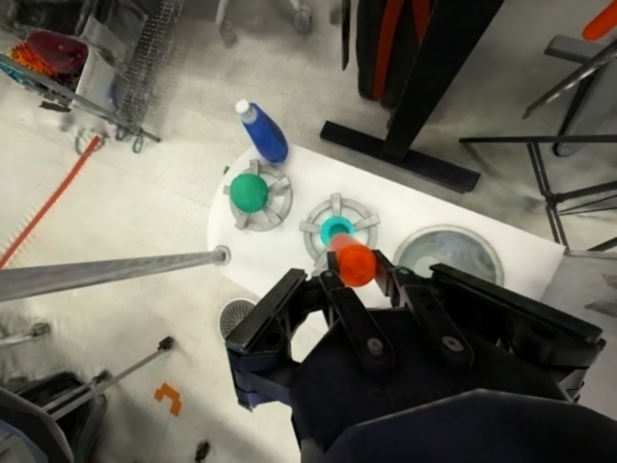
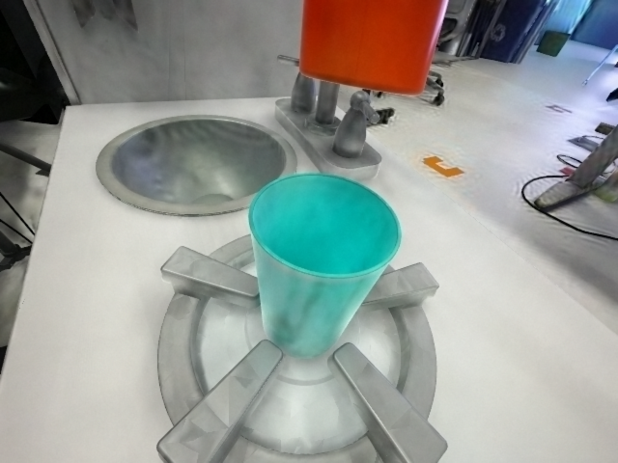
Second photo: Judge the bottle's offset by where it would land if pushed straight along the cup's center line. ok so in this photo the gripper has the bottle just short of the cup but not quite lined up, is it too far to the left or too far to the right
too far to the right
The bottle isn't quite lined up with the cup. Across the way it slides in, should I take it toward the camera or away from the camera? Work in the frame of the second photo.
toward
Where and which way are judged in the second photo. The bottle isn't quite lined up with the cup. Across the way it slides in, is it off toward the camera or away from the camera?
away
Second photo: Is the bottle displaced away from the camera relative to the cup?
Yes
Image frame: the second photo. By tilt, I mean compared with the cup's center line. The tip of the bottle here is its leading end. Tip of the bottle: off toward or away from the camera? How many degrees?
Toward, 13.7°
